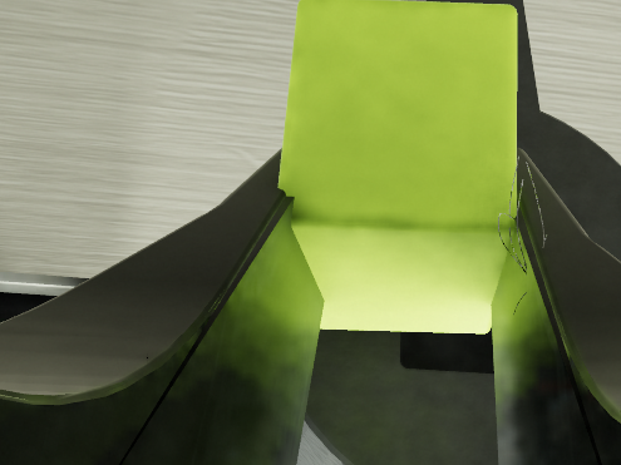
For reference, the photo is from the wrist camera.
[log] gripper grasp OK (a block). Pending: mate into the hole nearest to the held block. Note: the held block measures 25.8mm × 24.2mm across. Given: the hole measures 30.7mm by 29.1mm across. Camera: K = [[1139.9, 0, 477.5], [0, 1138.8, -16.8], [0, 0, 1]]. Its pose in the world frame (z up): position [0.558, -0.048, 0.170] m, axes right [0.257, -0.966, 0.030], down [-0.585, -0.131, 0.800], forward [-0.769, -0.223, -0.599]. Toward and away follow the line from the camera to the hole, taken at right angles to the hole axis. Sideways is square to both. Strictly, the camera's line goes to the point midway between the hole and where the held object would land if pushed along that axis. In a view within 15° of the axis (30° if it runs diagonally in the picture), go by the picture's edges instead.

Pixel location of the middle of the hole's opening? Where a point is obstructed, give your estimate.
(485, 282)
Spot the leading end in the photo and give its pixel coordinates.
(407, 240)
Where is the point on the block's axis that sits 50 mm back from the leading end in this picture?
(402, 108)
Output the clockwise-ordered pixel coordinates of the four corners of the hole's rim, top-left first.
(402, 192), (560, 208), (573, 378), (399, 368)
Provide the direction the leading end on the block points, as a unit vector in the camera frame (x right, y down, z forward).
[-0.04, 0.48, 0.88]
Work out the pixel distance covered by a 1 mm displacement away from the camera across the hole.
5.4
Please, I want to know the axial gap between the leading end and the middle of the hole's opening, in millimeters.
28.9 mm
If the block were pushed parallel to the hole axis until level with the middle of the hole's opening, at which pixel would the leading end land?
(370, 313)
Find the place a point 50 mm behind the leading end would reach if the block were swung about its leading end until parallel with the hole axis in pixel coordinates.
(503, 53)
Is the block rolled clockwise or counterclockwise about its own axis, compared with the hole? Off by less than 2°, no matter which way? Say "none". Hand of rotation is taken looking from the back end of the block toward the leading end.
none
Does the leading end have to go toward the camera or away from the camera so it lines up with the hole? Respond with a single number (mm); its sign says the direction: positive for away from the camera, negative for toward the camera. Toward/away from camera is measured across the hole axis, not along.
15.6
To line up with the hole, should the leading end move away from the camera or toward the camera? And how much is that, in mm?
away, 15.6 mm
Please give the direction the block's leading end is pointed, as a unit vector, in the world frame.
[-0.96, -0.22, -0.15]
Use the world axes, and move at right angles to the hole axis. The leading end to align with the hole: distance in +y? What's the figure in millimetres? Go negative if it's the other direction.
-19.6
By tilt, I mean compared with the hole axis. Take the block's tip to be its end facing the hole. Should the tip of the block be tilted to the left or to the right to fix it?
The tip should be tilted to the left.
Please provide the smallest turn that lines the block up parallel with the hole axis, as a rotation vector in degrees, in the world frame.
[0, 9, -13]
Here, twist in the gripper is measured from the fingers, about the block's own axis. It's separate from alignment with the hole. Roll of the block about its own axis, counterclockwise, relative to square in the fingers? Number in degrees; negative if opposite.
0
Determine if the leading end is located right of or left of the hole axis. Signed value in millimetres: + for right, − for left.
-13.7
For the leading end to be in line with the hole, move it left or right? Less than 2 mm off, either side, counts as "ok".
right
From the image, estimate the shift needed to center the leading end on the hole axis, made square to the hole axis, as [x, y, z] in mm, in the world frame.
[0.0, -19.6, -6.7]
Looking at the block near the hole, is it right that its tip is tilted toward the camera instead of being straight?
No
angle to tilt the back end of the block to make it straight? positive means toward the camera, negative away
-14°
